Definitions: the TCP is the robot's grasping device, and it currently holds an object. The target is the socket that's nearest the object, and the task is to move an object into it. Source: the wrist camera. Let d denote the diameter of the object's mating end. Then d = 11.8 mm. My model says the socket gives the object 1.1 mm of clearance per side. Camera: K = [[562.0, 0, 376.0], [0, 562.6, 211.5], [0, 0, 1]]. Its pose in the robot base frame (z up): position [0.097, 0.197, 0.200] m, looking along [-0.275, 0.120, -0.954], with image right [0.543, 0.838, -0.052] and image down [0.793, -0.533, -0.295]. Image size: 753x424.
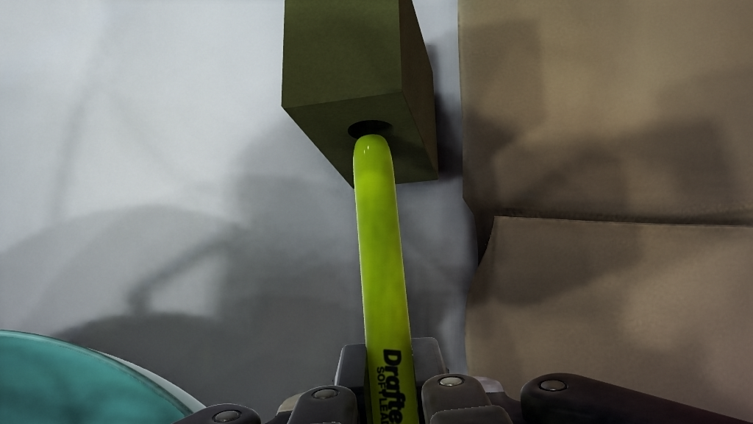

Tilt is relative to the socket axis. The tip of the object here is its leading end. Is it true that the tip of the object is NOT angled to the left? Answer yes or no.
no
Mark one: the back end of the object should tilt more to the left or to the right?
left
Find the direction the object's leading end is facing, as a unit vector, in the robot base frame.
[-0.88, 0.47, -0.01]
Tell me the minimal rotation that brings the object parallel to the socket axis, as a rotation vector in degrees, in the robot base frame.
[0, 0, -4]
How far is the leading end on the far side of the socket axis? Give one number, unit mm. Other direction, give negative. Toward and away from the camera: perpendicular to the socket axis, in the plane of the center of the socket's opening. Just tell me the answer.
2.9
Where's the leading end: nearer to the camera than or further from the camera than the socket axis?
further
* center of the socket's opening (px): (371, 130)
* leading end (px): (370, 139)
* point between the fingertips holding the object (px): (391, 375)
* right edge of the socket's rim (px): (395, 130)
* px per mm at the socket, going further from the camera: 1.5
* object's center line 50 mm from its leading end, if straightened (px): (373, 308)
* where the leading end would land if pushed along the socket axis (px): (370, 135)
